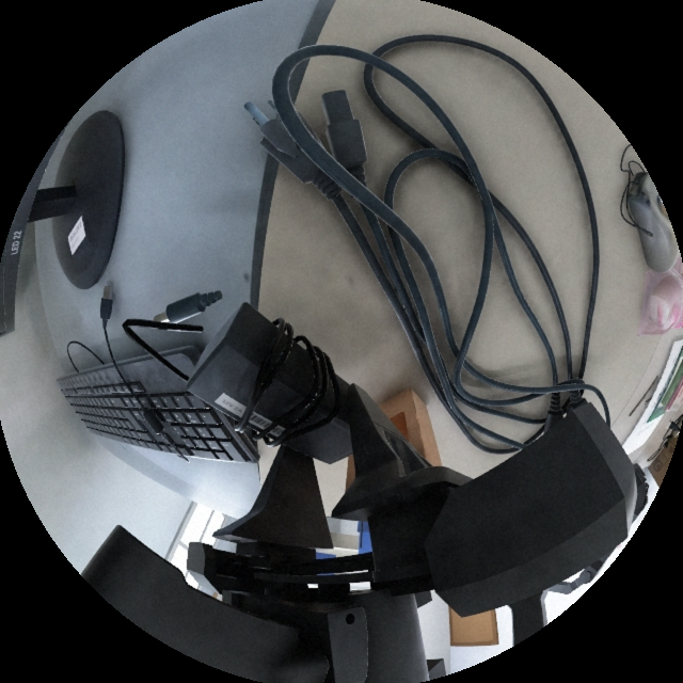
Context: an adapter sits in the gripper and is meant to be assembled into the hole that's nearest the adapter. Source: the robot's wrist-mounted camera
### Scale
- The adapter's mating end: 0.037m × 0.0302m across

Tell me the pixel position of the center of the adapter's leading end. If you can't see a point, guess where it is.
(351, 433)
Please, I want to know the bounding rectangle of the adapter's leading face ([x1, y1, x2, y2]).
[327, 399, 381, 466]
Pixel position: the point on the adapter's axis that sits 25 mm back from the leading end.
(321, 416)
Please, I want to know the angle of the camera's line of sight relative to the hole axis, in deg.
51
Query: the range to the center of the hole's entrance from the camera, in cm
16.1 cm
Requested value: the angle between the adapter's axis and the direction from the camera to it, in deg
46
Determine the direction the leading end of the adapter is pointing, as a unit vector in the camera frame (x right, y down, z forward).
[0.65, 0.58, 0.49]
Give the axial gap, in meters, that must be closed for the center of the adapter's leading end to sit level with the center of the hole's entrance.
0.023 m
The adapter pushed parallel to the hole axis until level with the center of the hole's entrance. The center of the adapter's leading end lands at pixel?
(373, 451)
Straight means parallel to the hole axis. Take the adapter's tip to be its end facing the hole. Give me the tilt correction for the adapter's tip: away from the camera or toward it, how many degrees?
Toward the camera, 12°
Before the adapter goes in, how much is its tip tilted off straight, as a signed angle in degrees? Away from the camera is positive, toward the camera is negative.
+12°
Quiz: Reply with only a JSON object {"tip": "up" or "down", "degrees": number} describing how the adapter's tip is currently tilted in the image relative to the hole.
{"tip": "up", "degrees": 7}
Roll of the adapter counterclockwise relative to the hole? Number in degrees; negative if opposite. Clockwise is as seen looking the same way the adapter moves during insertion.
2
